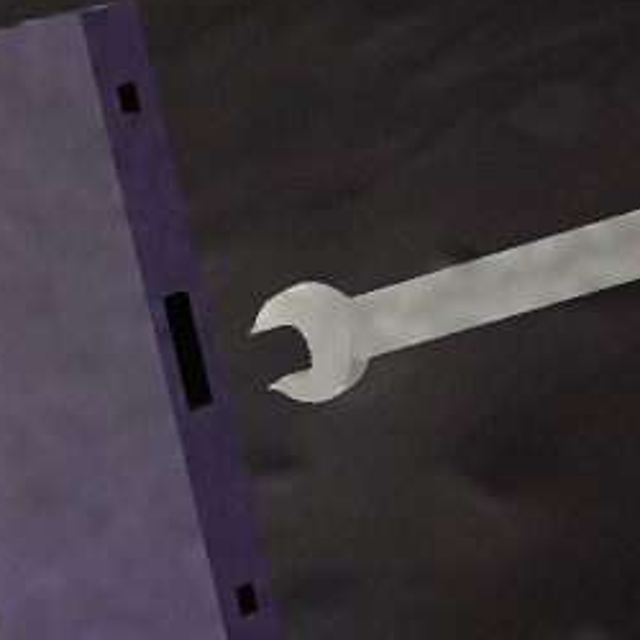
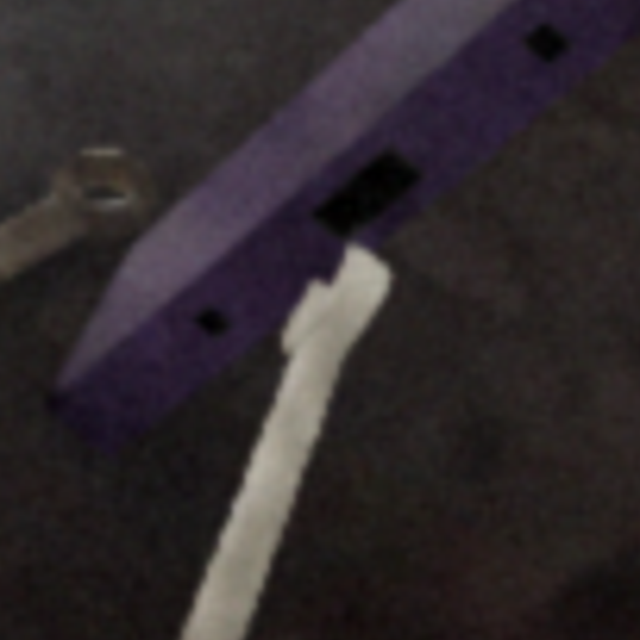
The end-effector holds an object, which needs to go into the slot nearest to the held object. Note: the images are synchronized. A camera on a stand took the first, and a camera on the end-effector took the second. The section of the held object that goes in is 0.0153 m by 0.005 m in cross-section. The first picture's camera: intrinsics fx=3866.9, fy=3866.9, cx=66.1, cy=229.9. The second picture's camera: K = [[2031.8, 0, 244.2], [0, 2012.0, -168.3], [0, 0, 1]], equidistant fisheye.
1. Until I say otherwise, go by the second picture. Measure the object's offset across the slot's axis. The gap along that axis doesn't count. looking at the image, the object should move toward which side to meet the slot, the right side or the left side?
the left side
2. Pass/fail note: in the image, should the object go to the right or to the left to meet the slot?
To the left
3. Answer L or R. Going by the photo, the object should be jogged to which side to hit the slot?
L
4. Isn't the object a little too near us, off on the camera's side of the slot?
No
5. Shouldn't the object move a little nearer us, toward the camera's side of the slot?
Yes
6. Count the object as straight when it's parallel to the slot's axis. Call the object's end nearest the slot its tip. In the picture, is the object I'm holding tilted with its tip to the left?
Yes
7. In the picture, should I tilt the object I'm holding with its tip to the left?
No
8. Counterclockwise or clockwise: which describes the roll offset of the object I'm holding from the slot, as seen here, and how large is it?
Counterclockwise, 4°.
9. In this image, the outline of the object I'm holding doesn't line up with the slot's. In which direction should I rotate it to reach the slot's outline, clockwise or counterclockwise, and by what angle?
Clockwise, 4°.
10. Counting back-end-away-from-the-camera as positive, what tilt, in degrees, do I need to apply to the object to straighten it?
7 degrees
